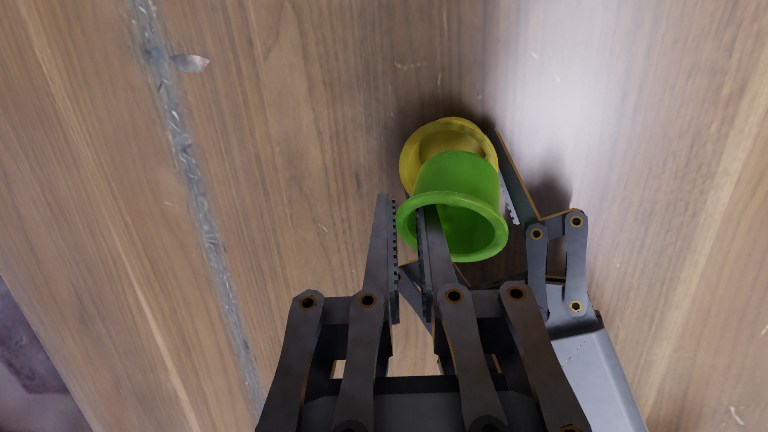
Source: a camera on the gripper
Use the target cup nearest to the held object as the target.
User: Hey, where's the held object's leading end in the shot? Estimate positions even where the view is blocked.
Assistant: (459, 176)
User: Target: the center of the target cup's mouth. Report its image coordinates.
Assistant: (446, 170)
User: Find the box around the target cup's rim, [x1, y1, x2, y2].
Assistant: [406, 129, 489, 206]
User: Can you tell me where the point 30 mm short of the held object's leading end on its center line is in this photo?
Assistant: (450, 225)
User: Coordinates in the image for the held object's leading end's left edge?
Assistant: (423, 170)
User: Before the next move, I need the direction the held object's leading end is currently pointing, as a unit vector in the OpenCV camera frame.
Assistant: [0.24, -0.79, 0.57]
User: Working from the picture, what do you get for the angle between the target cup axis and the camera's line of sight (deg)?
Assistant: 21°
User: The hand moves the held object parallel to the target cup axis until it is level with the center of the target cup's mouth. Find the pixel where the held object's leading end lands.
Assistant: (462, 160)
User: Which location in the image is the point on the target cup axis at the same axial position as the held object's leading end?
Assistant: (442, 186)
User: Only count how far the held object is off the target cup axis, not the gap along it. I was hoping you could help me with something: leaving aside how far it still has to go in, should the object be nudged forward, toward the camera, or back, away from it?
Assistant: back
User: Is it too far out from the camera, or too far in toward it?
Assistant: Too far in toward the camera, 7.1 mm.
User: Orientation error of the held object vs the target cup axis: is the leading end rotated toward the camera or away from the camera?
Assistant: toward
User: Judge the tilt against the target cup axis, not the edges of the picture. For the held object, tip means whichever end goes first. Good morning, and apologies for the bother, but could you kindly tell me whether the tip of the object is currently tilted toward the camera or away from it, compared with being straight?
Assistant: Toward
